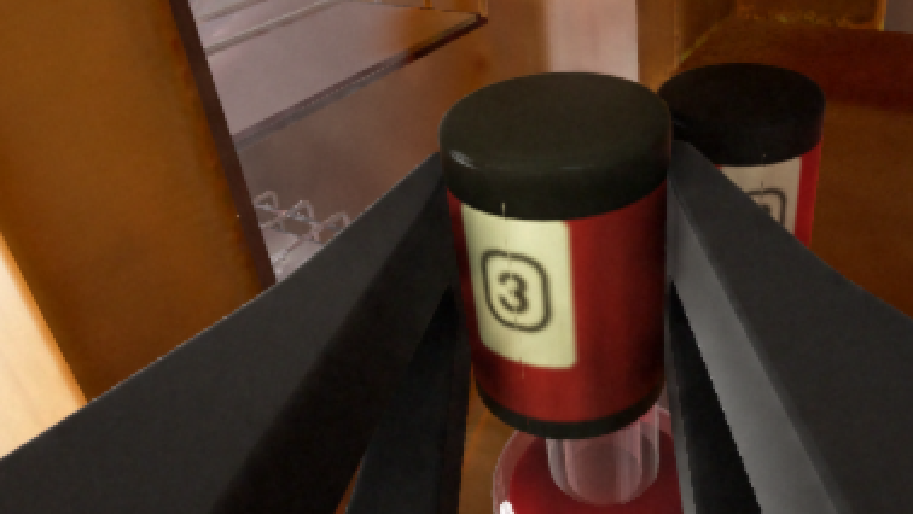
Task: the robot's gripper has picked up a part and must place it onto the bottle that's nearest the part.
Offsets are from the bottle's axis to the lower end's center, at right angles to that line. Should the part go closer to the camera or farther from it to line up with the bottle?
Closer
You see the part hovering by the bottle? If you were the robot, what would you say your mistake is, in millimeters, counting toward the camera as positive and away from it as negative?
-1 mm
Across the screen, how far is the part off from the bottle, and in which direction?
3 mm to the left
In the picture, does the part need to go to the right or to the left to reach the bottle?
It needs to go to the right.
